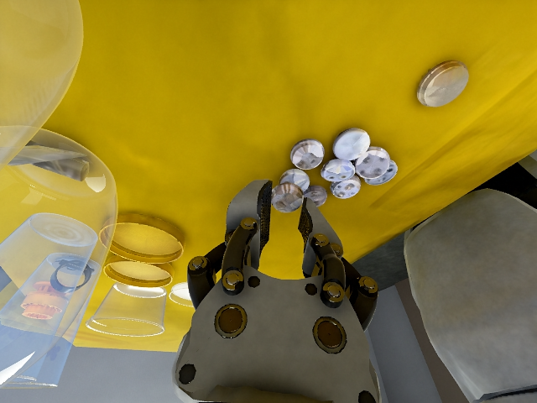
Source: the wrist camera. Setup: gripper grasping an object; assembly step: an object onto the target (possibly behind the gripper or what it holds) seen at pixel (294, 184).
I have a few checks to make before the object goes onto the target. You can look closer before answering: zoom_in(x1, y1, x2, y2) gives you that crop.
zoom_in(240, 130, 340, 230)
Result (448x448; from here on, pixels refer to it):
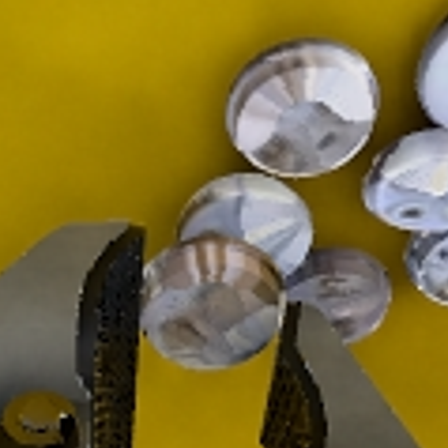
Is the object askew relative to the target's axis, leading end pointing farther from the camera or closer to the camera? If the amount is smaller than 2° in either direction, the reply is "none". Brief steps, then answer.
If it were straight, the object would be seen about 47° from end-on
It's seen about 38° from end-on
Its rear end leans 47 - 38 = 9° closer to the camera, so its leading end points farther from the camera
=> Farther
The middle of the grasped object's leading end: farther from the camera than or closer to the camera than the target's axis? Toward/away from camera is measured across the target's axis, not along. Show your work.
Leading end at (209, 295), target at (244, 242)
Gap along the axis ≈ 18.0 mm
Pushed straight on, it lands at (202, 224)
Its miss has a component of 23.3 px closer to the camera
Scale that way ≈ 3.89 px/mm
Offset = 23.3 / 3.89 = 6.0 mm
=> Closer
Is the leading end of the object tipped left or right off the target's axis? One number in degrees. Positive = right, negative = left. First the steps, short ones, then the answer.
Leading end at (209, 295)
10 mm back along its center line: (213, 332)
If it were straight, that would be at (213, 339)
The difference has a component of 0.9 px right
At about 6.05 px/mm, that's 0.9 / 6.05 = 0.1 mm
Its rear end leans asin(0.1 / 10) = 1° that way, so its leading end points left
=> -1
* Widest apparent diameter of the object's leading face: 150 px
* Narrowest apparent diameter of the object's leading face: 117 px
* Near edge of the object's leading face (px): (200, 234)
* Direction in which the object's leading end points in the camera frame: [-0.01, -0.63, 0.78]
